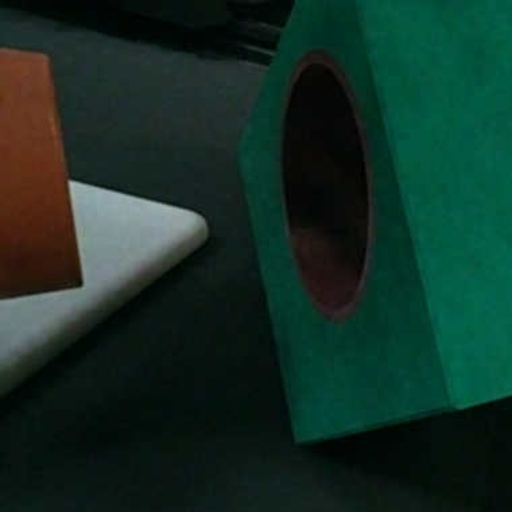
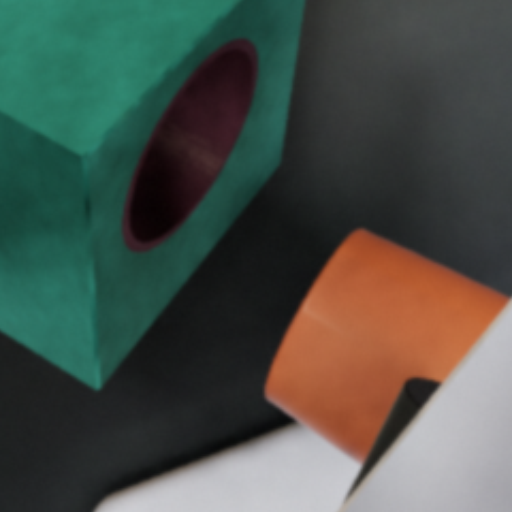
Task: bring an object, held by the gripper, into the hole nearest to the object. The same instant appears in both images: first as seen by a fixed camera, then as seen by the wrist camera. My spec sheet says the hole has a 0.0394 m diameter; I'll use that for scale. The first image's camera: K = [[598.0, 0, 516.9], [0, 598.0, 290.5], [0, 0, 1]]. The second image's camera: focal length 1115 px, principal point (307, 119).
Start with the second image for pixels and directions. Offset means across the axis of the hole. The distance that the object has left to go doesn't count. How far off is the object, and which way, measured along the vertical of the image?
15.5 mm toward the bottom
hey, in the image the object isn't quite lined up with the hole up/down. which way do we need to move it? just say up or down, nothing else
up
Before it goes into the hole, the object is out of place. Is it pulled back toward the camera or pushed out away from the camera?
Pushed out
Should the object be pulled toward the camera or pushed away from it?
pulled
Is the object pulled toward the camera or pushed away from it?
pushed
